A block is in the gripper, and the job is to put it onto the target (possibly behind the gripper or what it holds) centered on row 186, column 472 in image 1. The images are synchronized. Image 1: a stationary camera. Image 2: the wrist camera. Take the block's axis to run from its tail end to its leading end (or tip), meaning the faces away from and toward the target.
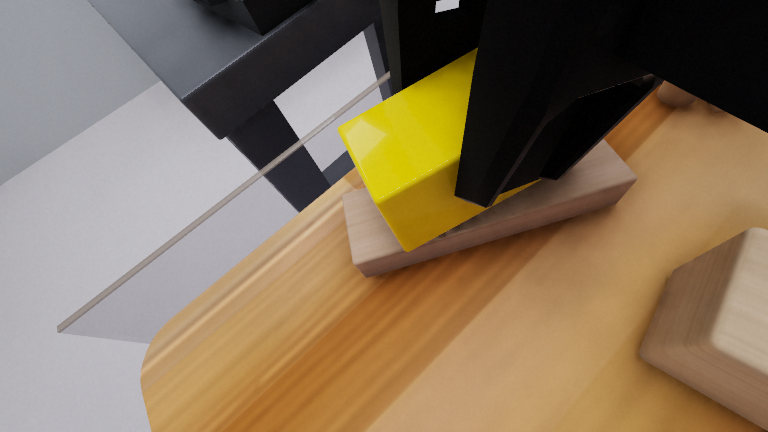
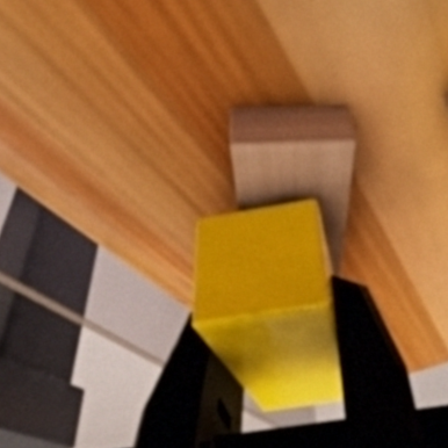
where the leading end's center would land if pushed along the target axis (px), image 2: (281,268)
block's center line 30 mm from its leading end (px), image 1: (463,98)
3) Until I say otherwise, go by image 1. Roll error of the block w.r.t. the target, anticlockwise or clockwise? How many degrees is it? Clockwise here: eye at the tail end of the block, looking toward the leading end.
anticlockwise, 11°
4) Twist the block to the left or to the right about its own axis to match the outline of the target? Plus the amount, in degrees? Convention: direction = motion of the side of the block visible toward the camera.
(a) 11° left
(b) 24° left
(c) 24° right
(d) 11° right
a
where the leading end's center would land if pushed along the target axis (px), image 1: (469,177)
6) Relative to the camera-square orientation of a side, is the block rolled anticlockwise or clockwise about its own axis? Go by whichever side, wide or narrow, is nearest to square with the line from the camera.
anticlockwise
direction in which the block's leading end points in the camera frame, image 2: [-0.10, -0.86, 0.51]
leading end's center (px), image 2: (282,276)
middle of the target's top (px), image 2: (294,268)
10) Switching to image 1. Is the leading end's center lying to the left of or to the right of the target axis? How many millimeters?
left, 1.2 mm
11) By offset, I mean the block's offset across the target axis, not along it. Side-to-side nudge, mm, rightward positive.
1.2 mm
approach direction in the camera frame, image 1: [0.23, 0.48, 0.85]
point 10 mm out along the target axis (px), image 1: (474,167)
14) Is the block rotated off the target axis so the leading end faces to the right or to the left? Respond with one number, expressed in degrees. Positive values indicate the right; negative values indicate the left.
4
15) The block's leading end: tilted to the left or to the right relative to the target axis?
right
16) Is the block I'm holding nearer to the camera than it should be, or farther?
It's farther than it should be.
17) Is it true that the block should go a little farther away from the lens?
No
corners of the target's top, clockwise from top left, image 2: (228,144), (358,140), (332,340), (255,346)
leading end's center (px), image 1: (469,172)
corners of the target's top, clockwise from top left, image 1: (339,193), (584,113), (642,178), (351,266)
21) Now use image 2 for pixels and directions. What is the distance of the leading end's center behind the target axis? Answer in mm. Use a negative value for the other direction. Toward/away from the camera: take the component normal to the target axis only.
-0.5
